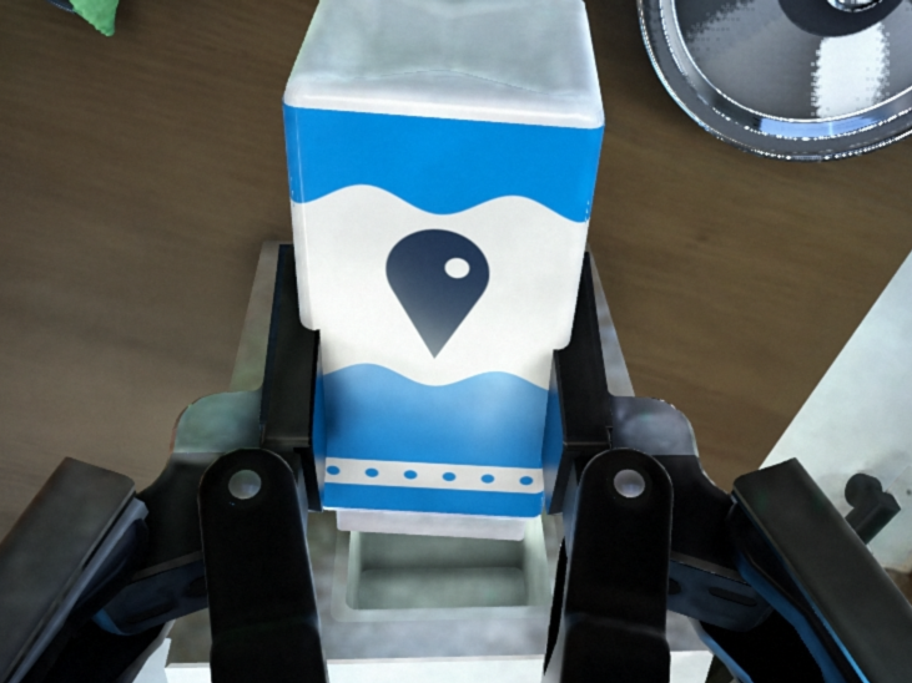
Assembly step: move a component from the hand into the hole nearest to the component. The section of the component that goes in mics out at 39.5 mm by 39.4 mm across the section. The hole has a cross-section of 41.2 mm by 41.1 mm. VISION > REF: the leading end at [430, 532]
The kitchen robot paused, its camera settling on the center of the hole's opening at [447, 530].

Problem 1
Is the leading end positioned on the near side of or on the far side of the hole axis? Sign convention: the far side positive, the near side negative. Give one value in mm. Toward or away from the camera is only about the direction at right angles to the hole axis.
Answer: -5
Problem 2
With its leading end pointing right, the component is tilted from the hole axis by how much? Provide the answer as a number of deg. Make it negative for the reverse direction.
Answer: -1
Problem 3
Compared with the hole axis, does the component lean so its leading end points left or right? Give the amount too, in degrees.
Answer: 1 degree left
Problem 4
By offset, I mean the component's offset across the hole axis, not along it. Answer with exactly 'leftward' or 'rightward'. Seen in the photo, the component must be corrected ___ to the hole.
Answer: rightward
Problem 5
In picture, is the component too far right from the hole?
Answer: No
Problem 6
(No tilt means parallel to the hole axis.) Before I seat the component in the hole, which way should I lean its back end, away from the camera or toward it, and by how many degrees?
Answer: Away from the camera, by 4 degrees.
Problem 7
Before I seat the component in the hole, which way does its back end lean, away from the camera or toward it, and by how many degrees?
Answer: Toward the camera, by 4 degrees.
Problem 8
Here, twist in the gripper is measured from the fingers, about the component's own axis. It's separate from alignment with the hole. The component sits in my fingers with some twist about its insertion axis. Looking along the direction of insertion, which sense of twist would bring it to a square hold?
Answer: Counterclockwise
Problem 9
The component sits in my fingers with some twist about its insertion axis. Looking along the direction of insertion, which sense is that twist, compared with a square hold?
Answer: Clockwise
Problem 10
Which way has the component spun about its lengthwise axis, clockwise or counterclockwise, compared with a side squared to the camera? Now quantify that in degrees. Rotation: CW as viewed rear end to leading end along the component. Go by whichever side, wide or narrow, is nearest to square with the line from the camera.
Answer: 2 degrees clockwise
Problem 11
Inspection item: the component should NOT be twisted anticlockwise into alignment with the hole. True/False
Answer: False
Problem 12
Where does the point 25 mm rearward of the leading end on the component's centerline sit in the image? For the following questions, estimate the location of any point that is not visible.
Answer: [433, 448]
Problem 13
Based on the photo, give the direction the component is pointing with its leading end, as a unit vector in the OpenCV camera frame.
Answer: [-0.05, 0.75, 0.66]
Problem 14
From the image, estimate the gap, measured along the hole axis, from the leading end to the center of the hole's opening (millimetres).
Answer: 4
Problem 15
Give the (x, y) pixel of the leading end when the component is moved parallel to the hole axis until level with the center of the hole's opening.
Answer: [430, 546]
